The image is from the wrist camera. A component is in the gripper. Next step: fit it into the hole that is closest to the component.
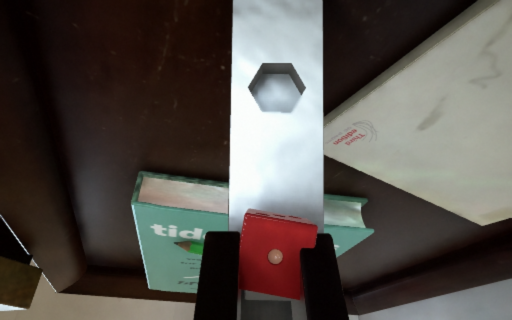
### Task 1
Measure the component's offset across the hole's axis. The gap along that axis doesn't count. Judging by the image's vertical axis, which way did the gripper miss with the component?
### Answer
Up

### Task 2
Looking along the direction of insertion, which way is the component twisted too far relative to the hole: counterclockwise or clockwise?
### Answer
clockwise

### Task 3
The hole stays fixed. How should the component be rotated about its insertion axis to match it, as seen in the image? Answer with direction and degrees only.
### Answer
counterclockwise 9 degrees

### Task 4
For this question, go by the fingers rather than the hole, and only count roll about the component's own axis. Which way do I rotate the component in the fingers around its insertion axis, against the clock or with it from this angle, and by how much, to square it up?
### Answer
Against the clock, 10°

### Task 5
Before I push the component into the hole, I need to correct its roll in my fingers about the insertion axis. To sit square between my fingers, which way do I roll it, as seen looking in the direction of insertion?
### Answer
Counterclockwise

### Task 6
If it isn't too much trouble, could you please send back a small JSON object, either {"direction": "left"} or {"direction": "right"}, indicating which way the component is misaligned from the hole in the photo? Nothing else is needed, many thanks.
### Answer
{"direction": "left"}

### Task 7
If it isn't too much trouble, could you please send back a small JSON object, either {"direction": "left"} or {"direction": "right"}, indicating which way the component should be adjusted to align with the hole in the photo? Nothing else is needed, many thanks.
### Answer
{"direction": "right"}

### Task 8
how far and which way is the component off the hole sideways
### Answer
0.9 mm left
